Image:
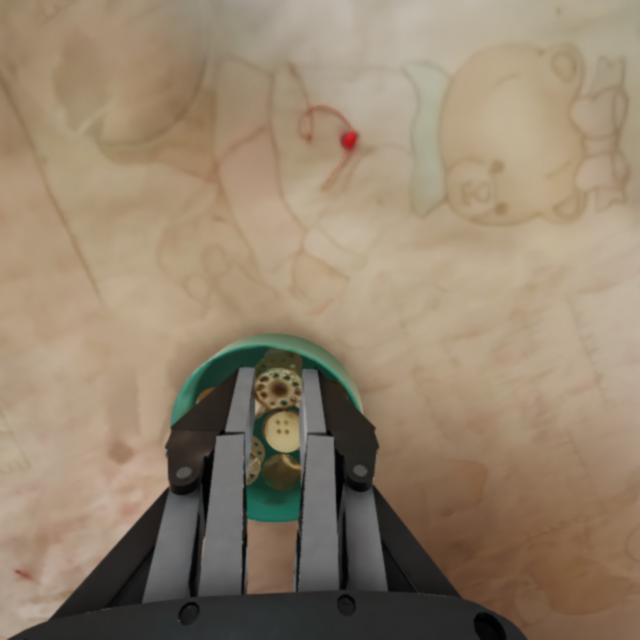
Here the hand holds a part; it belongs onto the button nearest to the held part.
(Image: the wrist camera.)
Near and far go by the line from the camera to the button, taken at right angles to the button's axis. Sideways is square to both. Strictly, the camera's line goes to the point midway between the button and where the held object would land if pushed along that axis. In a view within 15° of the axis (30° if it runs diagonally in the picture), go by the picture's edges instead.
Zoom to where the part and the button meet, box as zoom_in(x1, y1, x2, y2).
zoom_in(220, 320, 320, 420)
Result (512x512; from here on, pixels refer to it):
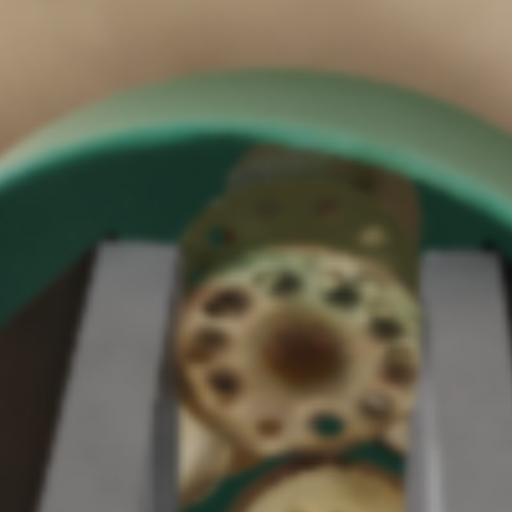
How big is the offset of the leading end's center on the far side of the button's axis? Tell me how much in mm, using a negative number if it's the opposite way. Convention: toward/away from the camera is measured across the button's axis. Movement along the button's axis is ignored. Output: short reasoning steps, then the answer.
Leading end at (298, 278), button at (318, 225)
Gap along the axis ≈ 7.9 mm
Pushed straight on, it lands at (313, 244)
Its miss has a component of 20.1 px farther from the camera
Scale that way ≈ 10.64 px/mm
Offset = 20.1 / 10.64 = 1.9 mm
Final answer: 1.9
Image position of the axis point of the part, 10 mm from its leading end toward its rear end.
(294, 352)
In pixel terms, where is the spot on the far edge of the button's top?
(279, 311)
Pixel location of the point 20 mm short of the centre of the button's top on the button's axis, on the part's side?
(277, 316)
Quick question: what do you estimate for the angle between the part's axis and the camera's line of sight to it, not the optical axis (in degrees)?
35 degrees
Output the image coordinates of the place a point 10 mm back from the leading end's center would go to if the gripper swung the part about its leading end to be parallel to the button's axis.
(276, 326)
